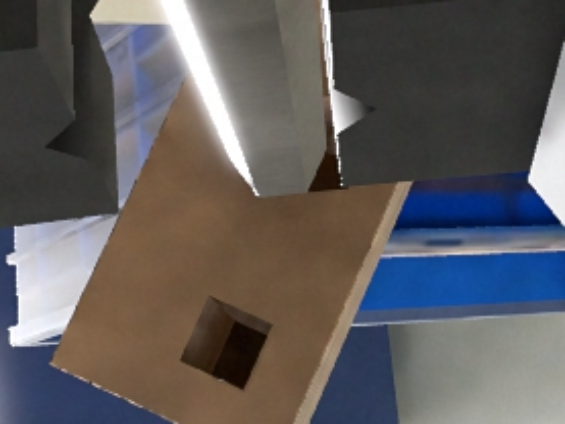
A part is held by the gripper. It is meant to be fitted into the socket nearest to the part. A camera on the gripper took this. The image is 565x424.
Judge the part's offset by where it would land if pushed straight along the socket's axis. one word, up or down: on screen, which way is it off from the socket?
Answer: down

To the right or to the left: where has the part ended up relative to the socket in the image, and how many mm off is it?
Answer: To the left, 3.4 mm

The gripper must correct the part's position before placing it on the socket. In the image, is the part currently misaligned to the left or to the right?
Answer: To the left

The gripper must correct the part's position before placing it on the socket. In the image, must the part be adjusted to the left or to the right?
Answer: To the right
